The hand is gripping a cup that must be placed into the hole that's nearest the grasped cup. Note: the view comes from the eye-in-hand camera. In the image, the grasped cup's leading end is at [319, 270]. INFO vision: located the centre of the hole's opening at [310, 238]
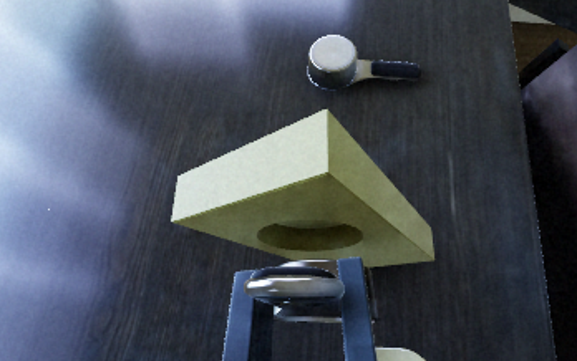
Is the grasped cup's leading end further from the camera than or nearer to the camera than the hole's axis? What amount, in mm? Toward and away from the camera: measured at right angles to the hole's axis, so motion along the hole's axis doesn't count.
Hard to tell from this view: probably between 11.0 mm nearer and 4.0 mm further. A closer look or another angle would help.
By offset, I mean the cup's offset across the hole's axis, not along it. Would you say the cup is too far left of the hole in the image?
No
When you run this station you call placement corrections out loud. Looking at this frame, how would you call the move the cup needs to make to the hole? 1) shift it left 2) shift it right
1
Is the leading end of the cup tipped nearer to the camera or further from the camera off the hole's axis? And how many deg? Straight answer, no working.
Further, 1°
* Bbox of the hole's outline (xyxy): [256, 219, 363, 251]
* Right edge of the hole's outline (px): [363, 238]
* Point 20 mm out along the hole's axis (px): [309, 271]
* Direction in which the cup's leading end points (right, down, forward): [0.02, -0.95, 0.31]
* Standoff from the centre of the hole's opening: 20.0 mm
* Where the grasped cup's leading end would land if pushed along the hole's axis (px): [319, 236]
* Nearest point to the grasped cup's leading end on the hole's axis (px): [309, 271]
